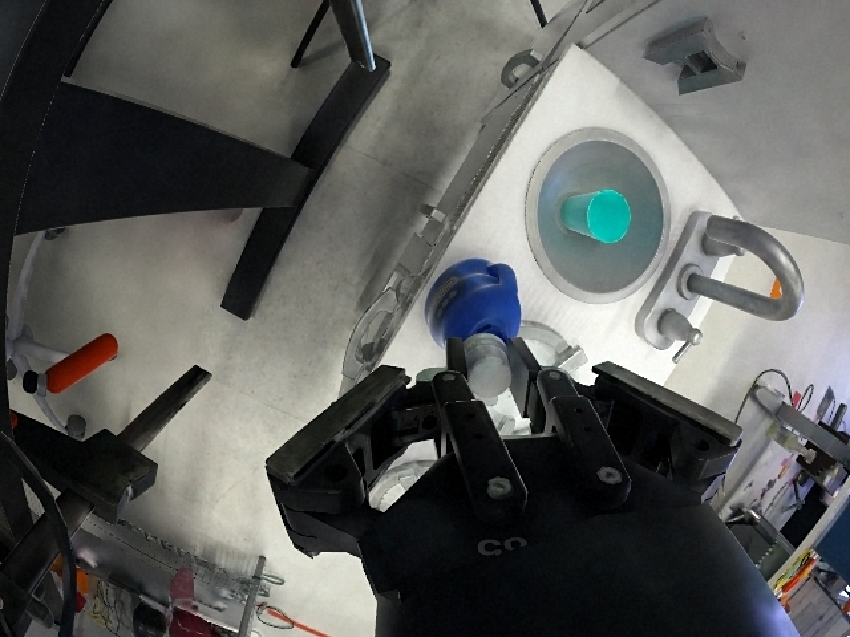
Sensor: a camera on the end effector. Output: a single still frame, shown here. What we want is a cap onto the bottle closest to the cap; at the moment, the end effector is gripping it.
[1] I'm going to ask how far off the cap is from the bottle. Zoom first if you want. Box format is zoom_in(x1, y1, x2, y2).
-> zoom_in(390, 260, 540, 410)
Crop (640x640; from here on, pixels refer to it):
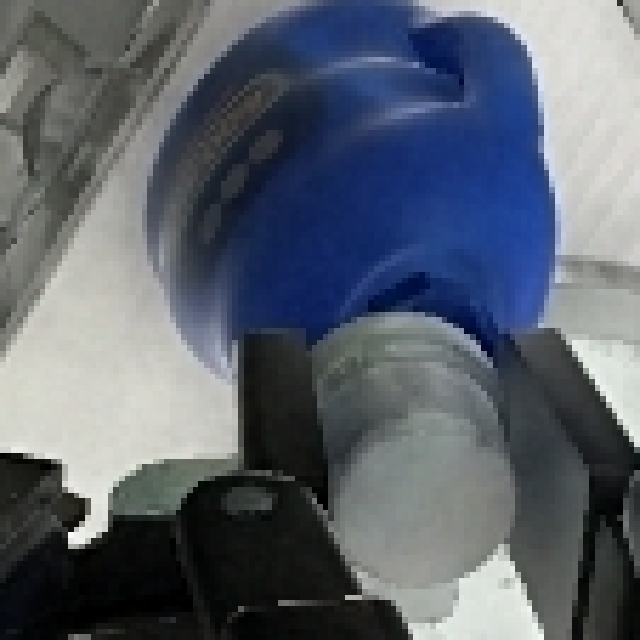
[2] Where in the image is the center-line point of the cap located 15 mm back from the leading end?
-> (413, 471)
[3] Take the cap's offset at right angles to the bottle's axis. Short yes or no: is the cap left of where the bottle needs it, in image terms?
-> Yes
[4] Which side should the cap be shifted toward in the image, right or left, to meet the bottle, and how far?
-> Right, 13.9 mm
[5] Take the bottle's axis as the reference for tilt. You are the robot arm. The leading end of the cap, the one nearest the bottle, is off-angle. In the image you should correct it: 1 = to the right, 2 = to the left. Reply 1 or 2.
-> 2
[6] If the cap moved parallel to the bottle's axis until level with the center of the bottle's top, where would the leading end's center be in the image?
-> (334, 317)
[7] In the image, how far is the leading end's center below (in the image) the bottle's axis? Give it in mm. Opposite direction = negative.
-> -6.1
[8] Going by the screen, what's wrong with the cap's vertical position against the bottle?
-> It's high
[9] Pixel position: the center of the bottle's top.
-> (435, 357)
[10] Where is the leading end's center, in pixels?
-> (392, 411)
